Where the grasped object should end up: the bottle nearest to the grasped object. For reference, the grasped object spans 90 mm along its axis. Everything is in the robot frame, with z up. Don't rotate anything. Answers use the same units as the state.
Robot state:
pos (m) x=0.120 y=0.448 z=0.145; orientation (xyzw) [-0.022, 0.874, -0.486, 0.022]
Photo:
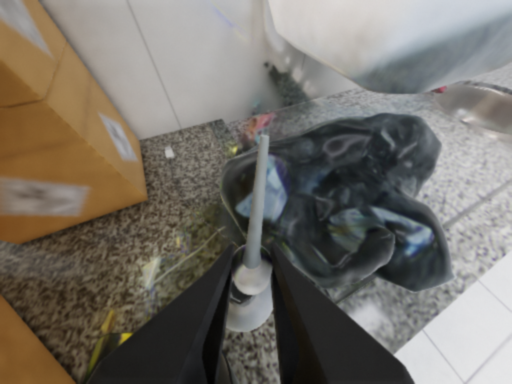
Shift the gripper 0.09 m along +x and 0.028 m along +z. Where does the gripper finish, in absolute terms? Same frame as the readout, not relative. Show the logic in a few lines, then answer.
Now at x=0.120 y=0.448 z=0.145
Move by x=0.090 y=0.000 z=0.028
x: 0.120 + 0.090 = 0.210
y: 0.448 + 0.000 = 0.448
z: 0.145 + 0.028 = 0.173
Answer: x=0.210 y=0.448 z=0.173
